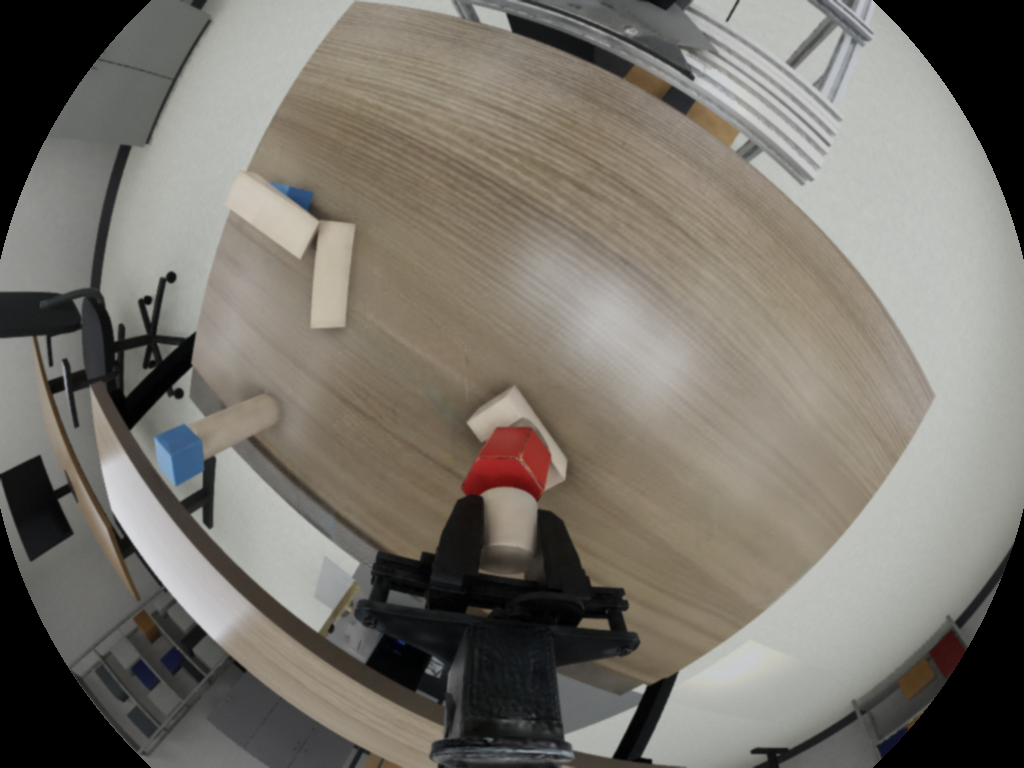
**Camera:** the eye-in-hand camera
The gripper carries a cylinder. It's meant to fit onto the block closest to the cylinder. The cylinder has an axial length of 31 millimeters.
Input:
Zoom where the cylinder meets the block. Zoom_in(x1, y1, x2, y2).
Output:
zoom_in(430, 390, 630, 590)
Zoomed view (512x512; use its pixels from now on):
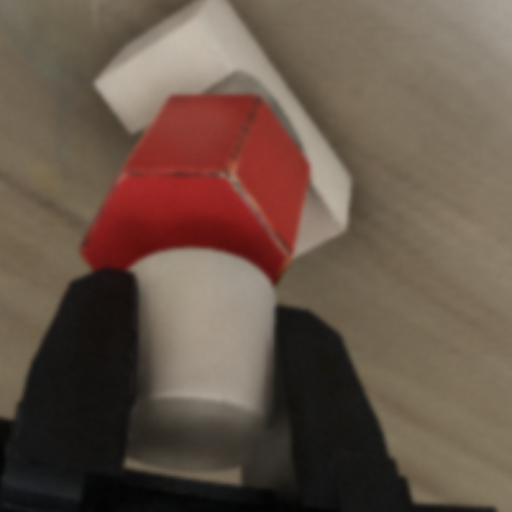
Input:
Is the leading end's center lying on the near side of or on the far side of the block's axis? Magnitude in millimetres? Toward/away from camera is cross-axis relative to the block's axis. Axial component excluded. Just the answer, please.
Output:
2 mm to the far side
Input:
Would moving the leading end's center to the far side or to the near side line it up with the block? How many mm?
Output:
2 mm to the near side
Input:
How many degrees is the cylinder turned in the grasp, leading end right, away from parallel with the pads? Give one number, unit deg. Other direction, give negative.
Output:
0
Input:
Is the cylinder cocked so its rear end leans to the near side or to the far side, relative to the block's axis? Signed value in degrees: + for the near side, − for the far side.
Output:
-17
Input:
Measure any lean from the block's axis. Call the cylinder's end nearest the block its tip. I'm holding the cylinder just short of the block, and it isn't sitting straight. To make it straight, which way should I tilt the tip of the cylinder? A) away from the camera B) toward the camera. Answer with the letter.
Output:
A
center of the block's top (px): [181, 257]
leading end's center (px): [197, 294]
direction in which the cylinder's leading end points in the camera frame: [0.04, -0.57, 0.82]
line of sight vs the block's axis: 34°
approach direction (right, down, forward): [0.19, -0.25, 0.95]
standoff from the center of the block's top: 7 mm
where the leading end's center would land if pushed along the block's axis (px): [204, 274]
